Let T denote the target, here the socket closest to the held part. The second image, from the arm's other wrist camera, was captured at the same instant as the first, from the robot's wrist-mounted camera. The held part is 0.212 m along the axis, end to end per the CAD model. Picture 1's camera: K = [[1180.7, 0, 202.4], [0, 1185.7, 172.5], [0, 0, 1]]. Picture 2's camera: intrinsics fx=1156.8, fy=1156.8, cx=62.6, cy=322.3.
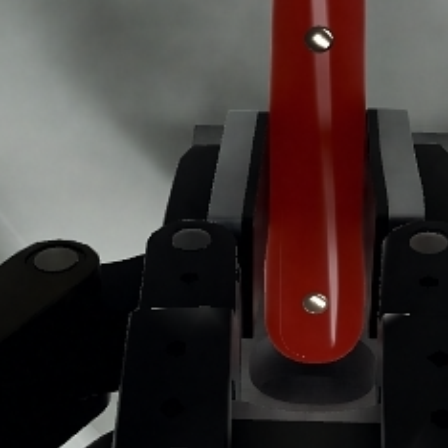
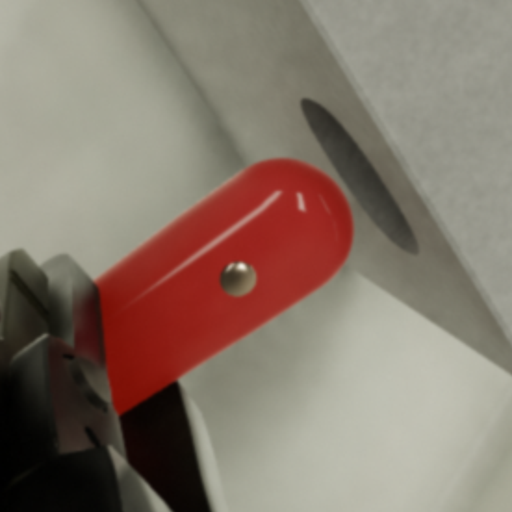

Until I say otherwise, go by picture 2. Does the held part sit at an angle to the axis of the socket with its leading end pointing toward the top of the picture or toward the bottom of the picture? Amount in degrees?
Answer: down, 2 deg
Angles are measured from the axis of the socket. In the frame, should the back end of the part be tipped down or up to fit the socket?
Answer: down
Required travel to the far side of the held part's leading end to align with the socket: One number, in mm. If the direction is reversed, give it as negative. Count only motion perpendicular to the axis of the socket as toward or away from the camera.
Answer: -0.4
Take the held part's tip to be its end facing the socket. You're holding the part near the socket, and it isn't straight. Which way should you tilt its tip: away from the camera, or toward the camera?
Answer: away
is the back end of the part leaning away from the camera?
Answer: yes
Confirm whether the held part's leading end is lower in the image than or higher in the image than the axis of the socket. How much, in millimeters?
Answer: higher, 0.2 mm
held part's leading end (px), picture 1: [313, 355]
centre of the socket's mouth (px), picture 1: [312, 366]
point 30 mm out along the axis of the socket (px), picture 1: [319, 251]
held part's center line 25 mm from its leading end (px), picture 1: [315, 244]
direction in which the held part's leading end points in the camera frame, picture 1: [0.03, 0.86, 0.50]
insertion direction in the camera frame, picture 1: [0.02, 0.76, 0.64]
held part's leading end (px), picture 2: [340, 188]
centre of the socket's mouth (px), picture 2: [359, 177]
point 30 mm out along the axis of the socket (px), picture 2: [166, 319]
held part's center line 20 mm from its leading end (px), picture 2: [209, 278]
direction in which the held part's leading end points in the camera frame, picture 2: [0.80, -0.56, -0.24]
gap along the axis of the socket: 2.6 mm
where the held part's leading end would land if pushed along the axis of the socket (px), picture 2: [357, 176]
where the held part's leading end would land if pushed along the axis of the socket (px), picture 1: [313, 364]
